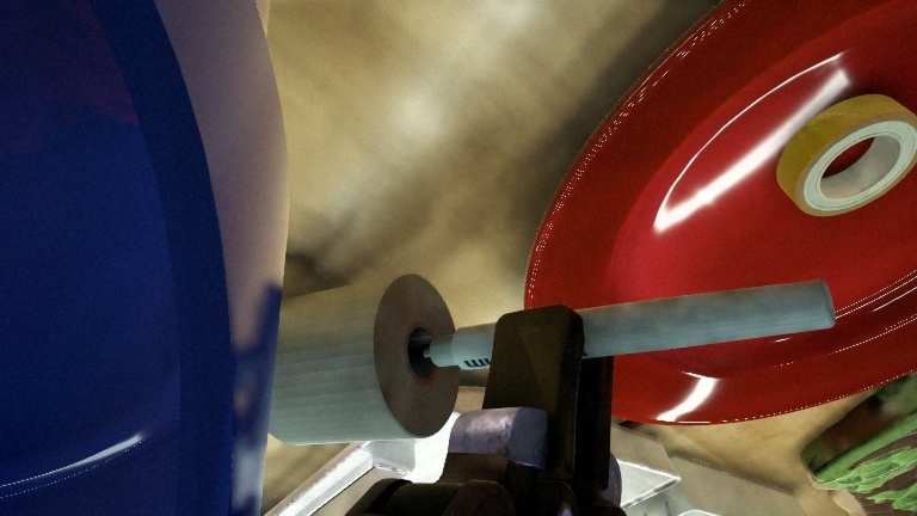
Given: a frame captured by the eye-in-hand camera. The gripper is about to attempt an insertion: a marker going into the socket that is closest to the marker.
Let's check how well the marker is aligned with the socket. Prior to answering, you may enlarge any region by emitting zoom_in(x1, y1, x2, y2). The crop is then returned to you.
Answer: zoom_in(370, 300, 550, 480)
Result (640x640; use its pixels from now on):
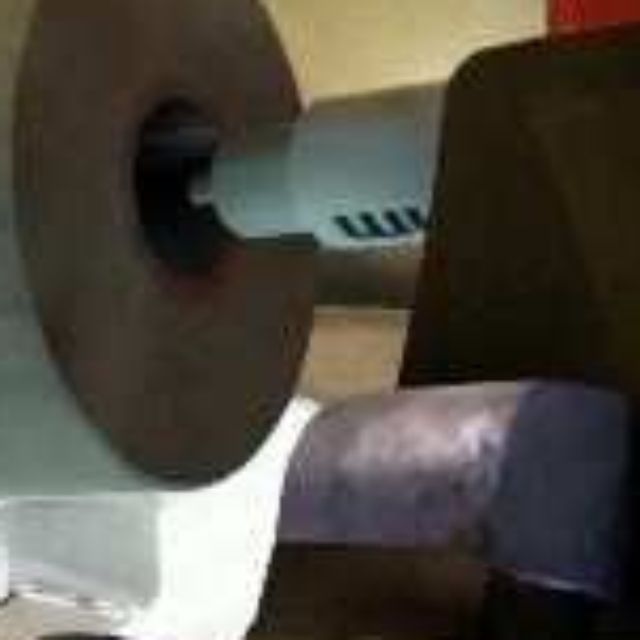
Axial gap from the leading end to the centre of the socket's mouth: 1 mm
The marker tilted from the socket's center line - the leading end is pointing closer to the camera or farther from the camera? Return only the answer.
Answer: Farther
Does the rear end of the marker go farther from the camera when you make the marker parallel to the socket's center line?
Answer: Yes
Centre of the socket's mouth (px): [184, 188]
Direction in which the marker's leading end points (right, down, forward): [-0.75, 0.20, 0.63]
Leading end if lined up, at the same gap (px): [196, 186]
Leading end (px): [190, 190]
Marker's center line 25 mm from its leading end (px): [421, 161]
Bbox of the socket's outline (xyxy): [133, 97, 231, 281]
